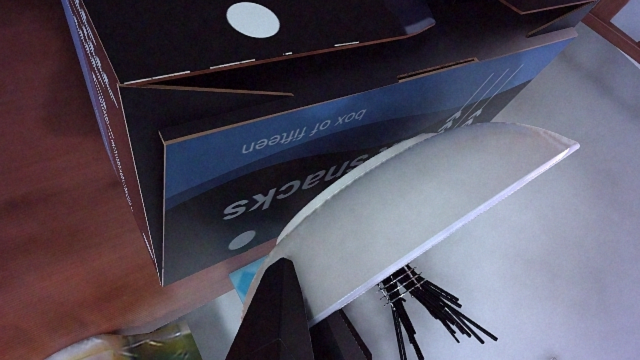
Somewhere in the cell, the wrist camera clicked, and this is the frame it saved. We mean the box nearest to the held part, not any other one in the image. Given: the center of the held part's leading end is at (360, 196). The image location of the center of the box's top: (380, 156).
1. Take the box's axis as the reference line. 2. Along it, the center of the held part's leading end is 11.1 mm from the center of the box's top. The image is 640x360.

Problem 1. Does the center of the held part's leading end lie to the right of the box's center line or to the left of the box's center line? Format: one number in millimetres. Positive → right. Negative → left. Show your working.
Leading end at (360, 196), box at (380, 156)
Gap along the axis ≈ 11.1 mm
Pushed straight on, it lands at (349, 179)
Its miss has a component of 38.5 px left
Scale that way ≈ 1.95 px/mm
Offset = 38.5 / 1.95 = 19.7 mm
So: -19.7
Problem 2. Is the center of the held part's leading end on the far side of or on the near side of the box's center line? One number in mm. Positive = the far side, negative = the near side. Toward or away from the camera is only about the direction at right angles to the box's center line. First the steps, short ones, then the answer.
Leading end at (360, 196), box at (380, 156)
Gap along the axis ≈ 11.1 mm
Pushed straight on, it lands at (349, 179)
Its miss has a component of 1.0 px to the far side
Scale that way ≈ 0.55 px/mm
Offset = 1.0 / 0.55 = 1.8 mm
So: 1.8
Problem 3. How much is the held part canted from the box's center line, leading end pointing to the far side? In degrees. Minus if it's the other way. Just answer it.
-1
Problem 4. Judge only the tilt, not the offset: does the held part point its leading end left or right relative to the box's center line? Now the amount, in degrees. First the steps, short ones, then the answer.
Leading end at (360, 196)
30 mm back along its center line: (395, 246)
If it were straight, that would be at (394, 246)
The difference has a component of 0.7 px right
At about 2.04 px/mm, that's 0.7 / 2.04 = 0.3 mm
Its tail end leans asin(0.3 / 30) = 1° that way, so its leading end points left
So: left, 1°
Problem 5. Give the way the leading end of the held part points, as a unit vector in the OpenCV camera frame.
[-0.53, -0.79, 0.30]
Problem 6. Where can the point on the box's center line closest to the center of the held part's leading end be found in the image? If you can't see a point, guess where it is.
(392, 174)
